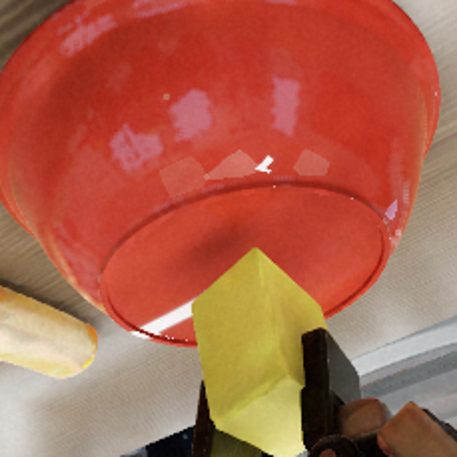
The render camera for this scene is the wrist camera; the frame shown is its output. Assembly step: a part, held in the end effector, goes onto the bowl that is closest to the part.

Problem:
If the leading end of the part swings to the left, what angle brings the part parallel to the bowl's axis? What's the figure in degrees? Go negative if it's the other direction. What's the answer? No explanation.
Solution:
-1

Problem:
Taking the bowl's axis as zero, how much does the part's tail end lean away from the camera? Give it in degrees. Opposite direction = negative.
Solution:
-4

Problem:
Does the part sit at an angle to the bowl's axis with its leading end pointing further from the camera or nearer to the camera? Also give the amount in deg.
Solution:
4° further

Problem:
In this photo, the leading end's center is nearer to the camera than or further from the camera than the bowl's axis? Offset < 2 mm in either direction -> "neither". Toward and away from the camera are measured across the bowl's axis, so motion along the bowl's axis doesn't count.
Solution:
Nearer

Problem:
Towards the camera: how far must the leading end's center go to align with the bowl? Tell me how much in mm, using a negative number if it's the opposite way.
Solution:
-21.1

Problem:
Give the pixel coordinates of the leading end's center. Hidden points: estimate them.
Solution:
[258, 304]

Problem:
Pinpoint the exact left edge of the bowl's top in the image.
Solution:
[112, 306]

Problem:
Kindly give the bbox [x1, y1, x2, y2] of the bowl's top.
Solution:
[108, 188, 382, 341]

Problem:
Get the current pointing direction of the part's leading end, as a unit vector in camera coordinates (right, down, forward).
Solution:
[-0.22, -0.83, 0.51]

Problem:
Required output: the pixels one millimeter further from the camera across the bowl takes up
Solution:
1.6

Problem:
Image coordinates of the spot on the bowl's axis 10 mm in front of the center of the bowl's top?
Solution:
[254, 303]

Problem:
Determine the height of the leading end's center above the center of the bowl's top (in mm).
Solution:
21.9

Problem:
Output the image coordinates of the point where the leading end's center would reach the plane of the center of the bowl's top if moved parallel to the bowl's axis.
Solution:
[244, 241]

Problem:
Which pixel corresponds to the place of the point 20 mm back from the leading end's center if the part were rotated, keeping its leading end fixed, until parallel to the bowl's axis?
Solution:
[272, 368]

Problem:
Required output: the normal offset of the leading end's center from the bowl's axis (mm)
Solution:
21.2
